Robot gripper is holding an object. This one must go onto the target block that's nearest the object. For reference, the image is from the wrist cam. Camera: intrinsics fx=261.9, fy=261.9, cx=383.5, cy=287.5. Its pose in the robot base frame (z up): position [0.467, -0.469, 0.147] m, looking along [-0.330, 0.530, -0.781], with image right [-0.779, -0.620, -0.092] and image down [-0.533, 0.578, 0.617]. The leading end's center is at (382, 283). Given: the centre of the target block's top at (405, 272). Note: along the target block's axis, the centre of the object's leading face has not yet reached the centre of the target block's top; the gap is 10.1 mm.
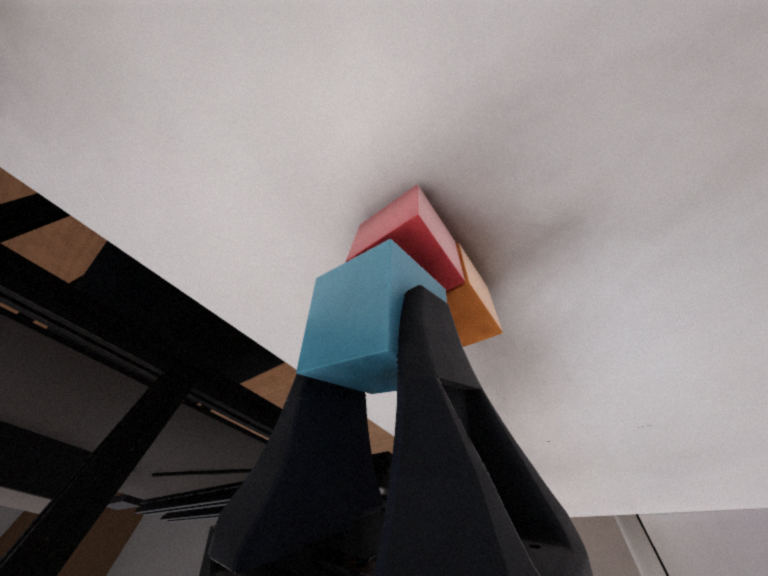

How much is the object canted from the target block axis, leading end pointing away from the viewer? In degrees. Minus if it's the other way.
-19
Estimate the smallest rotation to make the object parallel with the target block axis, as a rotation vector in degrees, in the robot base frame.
[13, 14, 0]
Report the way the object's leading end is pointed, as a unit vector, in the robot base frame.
[0.25, -0.23, -0.94]
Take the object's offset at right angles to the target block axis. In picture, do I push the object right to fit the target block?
Yes
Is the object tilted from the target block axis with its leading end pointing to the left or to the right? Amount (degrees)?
4° left
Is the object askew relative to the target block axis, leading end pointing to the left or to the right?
Left
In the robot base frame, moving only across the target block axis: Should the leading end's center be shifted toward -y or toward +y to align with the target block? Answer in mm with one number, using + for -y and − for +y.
+5
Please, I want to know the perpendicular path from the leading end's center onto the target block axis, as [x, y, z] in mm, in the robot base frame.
[-8.0, -5.3, 0.0]
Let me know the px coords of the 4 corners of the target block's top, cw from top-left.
(343, 262), (418, 213), (466, 282), (395, 316)
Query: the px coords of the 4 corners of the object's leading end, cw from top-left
(315, 277), (390, 237), (446, 288), (376, 312)
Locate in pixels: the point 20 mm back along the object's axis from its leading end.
(380, 326)
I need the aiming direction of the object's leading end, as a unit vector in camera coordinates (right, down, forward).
[0.04, -0.85, 0.53]
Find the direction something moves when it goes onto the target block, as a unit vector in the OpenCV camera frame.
[0.09, -0.62, 0.78]
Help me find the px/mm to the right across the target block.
2.2
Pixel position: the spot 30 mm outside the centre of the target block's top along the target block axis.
(402, 318)
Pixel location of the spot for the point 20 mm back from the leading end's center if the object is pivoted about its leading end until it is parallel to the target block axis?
(376, 315)
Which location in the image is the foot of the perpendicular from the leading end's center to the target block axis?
(404, 285)
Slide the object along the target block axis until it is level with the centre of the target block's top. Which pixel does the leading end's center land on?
(384, 269)
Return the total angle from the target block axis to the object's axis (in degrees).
20
